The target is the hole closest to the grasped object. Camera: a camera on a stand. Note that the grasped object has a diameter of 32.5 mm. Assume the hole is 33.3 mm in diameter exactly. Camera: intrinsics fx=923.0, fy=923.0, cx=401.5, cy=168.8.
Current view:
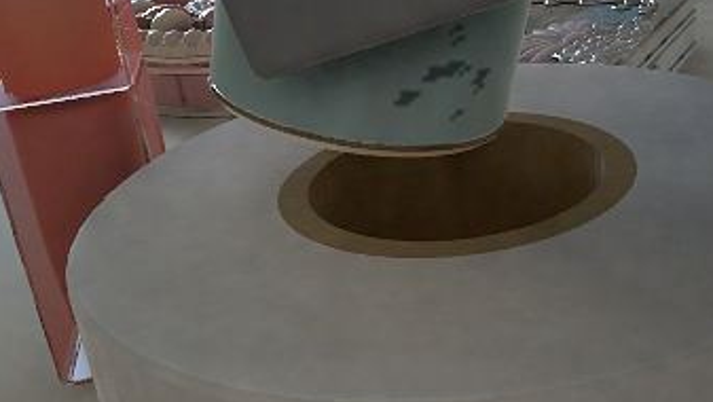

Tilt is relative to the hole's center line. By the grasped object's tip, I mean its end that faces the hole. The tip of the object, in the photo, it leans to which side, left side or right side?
left

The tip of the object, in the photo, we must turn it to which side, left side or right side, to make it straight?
right

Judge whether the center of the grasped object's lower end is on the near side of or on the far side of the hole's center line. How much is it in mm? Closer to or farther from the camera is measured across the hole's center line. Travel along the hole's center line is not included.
Far side, 1 mm

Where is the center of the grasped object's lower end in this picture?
(358, 103)

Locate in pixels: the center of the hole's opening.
(454, 172)

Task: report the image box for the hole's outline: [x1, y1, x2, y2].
[307, 120, 604, 241]

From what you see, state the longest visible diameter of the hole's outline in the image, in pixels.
299 px

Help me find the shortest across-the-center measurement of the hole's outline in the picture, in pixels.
117 px

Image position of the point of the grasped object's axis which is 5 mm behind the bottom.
(364, 60)

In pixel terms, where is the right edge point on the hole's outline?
(601, 153)

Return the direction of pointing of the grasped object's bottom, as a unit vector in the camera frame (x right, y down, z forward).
[-0.15, 0.92, 0.37]

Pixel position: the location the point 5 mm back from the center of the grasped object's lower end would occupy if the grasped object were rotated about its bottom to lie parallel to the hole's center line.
(352, 60)
